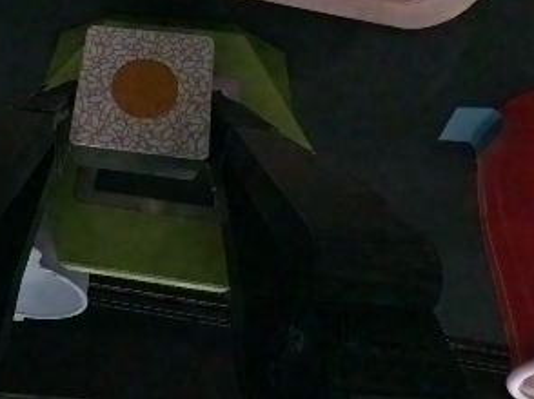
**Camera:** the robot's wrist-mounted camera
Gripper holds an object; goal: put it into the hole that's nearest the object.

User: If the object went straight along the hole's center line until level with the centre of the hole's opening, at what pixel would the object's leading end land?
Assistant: (141, 125)
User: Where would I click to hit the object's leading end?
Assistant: (140, 116)
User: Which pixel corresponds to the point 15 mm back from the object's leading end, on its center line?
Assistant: (143, 96)
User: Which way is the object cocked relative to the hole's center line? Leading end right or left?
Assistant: Left
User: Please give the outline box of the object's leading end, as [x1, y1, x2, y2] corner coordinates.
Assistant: [73, 58, 201, 180]
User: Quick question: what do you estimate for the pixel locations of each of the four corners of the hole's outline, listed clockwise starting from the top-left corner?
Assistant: (109, 74), (227, 87), (218, 208), (87, 190)
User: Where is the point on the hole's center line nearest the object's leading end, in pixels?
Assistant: (161, 127)
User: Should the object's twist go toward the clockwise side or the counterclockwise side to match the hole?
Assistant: clockwise
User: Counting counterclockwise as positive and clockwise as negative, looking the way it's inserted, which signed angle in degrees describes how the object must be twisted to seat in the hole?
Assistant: -2°
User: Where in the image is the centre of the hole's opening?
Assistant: (160, 136)
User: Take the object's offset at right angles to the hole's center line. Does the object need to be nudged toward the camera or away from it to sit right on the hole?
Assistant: Toward it
